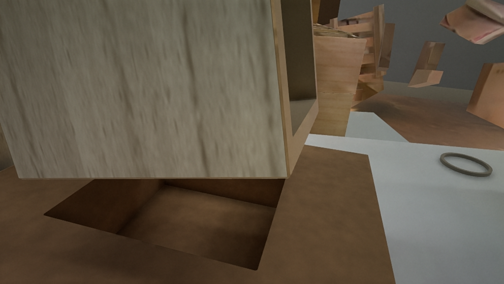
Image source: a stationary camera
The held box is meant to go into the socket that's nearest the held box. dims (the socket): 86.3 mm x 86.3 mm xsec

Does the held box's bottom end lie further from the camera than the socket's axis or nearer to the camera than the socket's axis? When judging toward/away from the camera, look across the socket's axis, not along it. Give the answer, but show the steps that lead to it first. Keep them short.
Bottom at (202, 138), socket at (192, 179)
Gap along the axis ≈ 29.9 mm
Pushed straight in, it lands at (203, 201)
Its miss has a component of 22.2 px nearer to the camera
Scale that way ≈ 1.23 px/mm
Offset = 22.2 / 1.23 = 18.0 mm
Final answer: nearer
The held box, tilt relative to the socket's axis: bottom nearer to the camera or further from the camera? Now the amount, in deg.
12° nearer
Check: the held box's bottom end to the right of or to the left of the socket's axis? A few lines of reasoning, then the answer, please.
Bottom at (202, 138), socket at (192, 179)
Gap along the axis ≈ 29.9 mm
Pushed straight in, it lands at (203, 201)
Its miss has a component of 9.6 px to the right
Scale that way ≈ 2.2 px/mm
Offset = 9.6 / 2.2 = 4.4 mm
Final answer: right
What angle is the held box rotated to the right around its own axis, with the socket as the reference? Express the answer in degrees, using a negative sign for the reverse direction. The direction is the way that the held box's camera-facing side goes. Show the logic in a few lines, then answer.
Across its bottom, its midline runs from (116, 142) to (309, 133)
Matched to the socket, that would run from (114, 143) to (310, 132)
So it's rolled about 1° to the left
Final answer: -1
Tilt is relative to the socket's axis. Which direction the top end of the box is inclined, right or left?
It is inclined to the left.
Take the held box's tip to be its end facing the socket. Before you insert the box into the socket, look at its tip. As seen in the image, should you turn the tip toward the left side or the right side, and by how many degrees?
The left side, 8 degrees
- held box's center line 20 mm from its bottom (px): (193, 87)
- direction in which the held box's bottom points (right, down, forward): [0.12, 0.96, 0.24]
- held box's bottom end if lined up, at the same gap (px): (191, 122)
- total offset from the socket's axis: 18.6 mm
